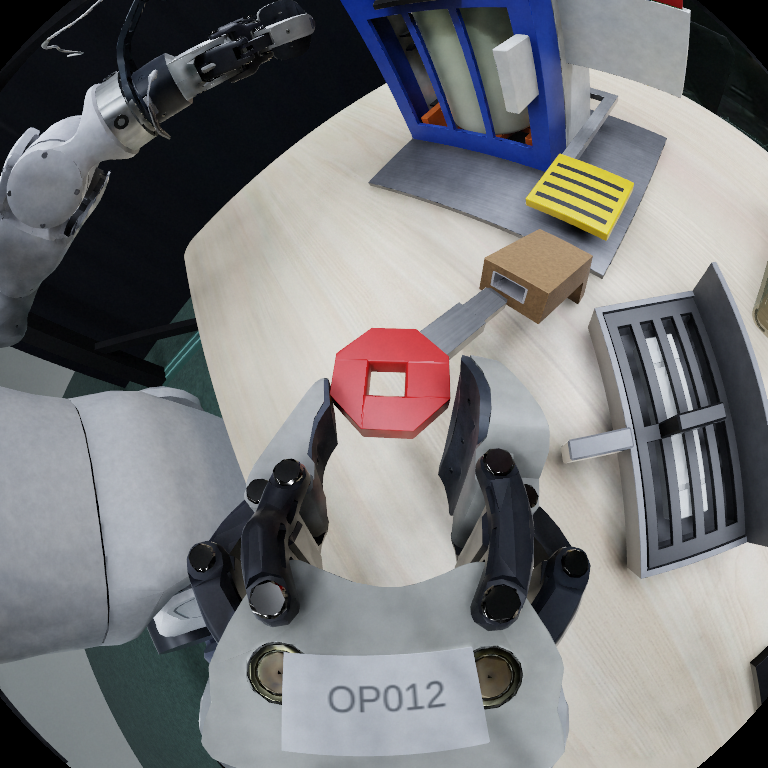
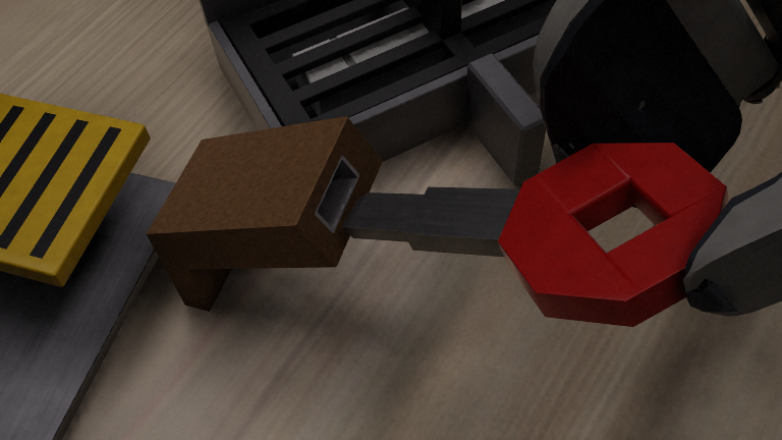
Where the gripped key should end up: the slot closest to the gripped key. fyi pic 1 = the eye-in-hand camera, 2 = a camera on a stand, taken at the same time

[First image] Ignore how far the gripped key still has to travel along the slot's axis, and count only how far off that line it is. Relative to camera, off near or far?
Far
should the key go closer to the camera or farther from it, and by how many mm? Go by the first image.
closer to the camera, 5.6 mm
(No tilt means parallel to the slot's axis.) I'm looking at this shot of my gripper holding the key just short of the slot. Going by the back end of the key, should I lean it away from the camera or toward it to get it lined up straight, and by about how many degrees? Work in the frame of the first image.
Toward the camera, 7°
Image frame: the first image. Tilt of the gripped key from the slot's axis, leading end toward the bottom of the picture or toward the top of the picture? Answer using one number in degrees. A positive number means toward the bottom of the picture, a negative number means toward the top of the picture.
-3
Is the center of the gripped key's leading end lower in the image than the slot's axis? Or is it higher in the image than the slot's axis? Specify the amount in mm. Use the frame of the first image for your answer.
0.4 mm lower
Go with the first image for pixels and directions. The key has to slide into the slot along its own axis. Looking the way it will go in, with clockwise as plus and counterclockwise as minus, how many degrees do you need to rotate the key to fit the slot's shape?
-7°
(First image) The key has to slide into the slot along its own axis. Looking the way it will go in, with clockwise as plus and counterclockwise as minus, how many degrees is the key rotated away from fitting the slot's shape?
+7°
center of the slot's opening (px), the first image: (508, 287)
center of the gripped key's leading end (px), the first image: (499, 294)
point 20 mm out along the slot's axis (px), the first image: (482, 305)
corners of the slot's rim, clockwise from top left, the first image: (495, 272), (525, 289), (521, 302), (492, 285)
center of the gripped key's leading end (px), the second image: (350, 214)
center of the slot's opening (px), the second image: (337, 193)
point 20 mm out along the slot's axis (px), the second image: (403, 188)
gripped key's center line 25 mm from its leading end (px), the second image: (440, 219)
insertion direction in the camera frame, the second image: [-0.79, 0.05, 0.61]
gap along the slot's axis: 2.0 mm
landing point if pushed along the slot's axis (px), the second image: (344, 215)
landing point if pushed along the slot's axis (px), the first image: (501, 293)
